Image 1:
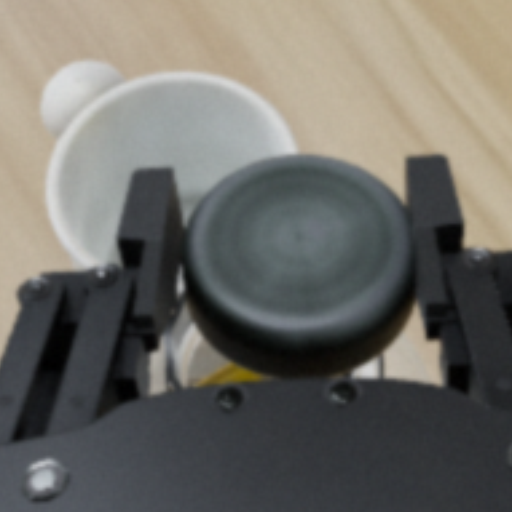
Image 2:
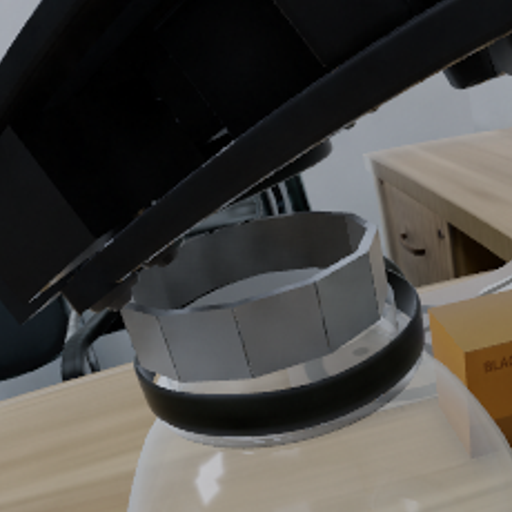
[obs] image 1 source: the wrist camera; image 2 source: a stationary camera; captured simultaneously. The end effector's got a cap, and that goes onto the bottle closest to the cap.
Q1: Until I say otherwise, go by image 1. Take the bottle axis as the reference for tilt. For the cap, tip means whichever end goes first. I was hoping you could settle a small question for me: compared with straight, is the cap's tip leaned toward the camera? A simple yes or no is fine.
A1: Yes

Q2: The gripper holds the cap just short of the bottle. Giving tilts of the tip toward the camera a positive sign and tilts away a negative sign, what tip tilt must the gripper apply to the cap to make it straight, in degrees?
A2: -10°

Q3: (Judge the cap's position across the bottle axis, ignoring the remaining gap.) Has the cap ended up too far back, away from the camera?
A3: Yes

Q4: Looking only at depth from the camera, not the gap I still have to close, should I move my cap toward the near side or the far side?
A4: Toward the near side.

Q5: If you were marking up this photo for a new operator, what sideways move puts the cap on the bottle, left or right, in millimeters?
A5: Left, 7.9 mm
